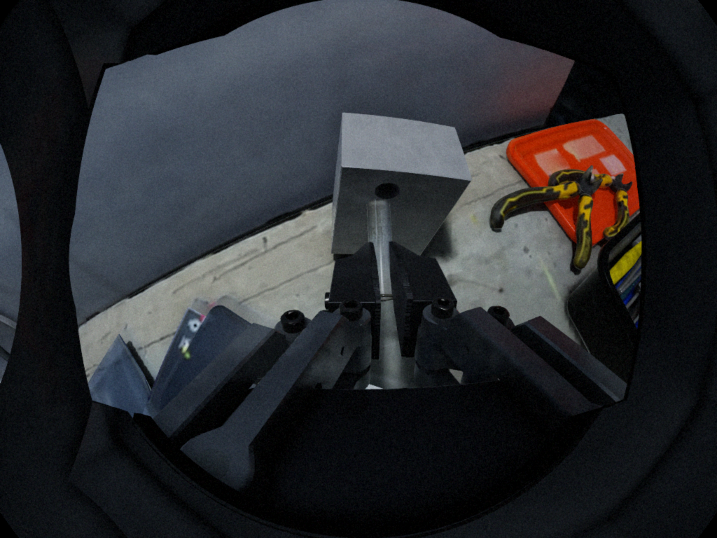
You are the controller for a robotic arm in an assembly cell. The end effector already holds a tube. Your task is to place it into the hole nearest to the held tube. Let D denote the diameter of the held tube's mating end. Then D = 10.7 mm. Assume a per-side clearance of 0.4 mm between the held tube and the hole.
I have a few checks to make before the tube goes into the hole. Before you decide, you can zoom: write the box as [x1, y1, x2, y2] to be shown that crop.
[340, 150, 480, 290]
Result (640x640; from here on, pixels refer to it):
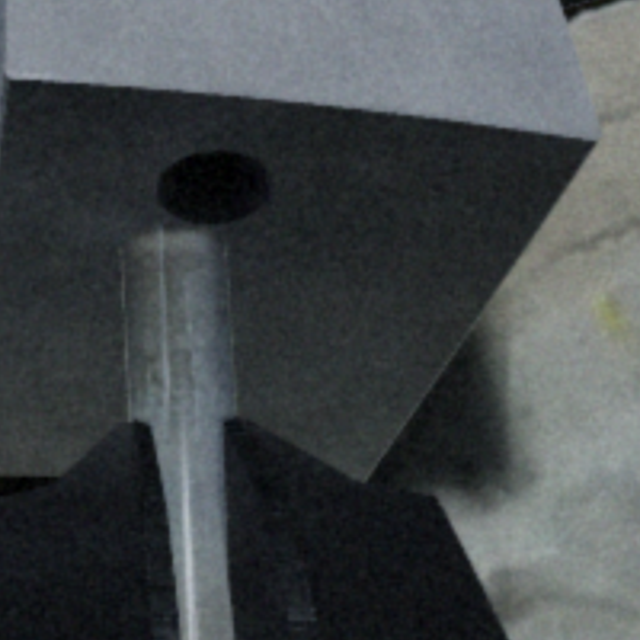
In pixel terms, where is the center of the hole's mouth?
[214, 188]
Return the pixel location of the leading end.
[173, 248]
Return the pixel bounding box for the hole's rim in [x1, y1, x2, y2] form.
[155, 151, 272, 223]
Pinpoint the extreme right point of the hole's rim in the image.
[273, 184]
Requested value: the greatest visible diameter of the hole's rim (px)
117
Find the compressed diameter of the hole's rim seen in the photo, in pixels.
72
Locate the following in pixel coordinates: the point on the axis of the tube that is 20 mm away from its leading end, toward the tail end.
[183, 432]
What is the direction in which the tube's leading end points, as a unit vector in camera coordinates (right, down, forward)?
[-0.03, -0.96, 0.28]
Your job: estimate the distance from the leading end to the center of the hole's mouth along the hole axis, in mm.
1
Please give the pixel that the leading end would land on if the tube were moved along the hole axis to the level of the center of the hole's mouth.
[172, 240]
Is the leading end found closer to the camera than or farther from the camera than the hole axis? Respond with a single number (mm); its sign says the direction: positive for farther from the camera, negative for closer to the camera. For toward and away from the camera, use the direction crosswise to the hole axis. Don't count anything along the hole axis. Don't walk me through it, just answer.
+8
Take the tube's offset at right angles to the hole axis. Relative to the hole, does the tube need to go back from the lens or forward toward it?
Forward toward the lens, 8 mm.
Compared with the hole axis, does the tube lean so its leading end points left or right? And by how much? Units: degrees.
1° right
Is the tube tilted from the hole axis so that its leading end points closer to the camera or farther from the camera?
closer
